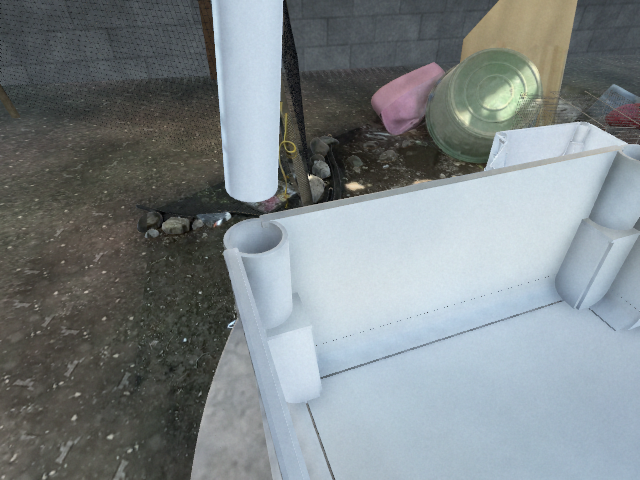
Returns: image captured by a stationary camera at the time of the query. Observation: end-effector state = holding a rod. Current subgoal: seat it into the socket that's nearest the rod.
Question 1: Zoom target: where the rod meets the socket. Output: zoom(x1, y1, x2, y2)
zoom(40, 0, 420, 380)
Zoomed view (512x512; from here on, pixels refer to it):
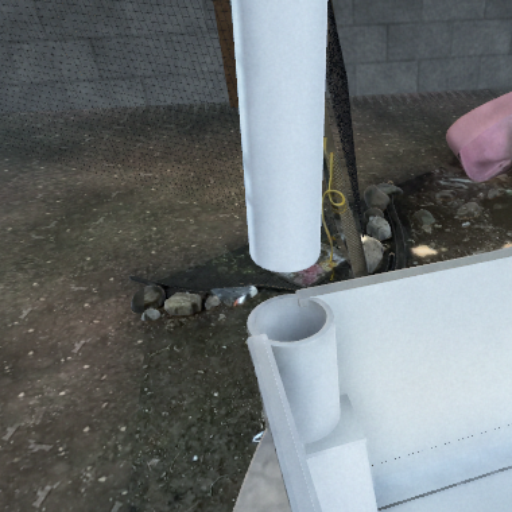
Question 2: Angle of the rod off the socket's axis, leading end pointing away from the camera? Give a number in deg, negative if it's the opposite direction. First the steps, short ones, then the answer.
If it were straight, the rod would be seen about 59° from end-on
It's seen about 56° from end-on
Its top leans 59 - 56 = 3° nearer to the camera, so its leading end points further from the camera
Answer: +3
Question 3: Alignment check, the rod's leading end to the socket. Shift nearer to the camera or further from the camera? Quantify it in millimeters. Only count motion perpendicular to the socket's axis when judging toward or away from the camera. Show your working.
Leading end at (285, 252), socket at (290, 318)
Gap along the axis ≈ 12.1 mm
Pushed straight in, it lands at (291, 300)
Its miss has a component of 18.0 px further from the camera
Scale that way ≈ 2.75 px/mm
Offset = 18.0 / 2.75 = 6.5 mm
Answer: 6.5 mm nearer
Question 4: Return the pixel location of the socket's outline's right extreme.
(326, 313)
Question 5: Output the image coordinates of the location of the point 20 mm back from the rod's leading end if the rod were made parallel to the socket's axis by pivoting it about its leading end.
(273, 158)
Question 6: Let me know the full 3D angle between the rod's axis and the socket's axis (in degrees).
6
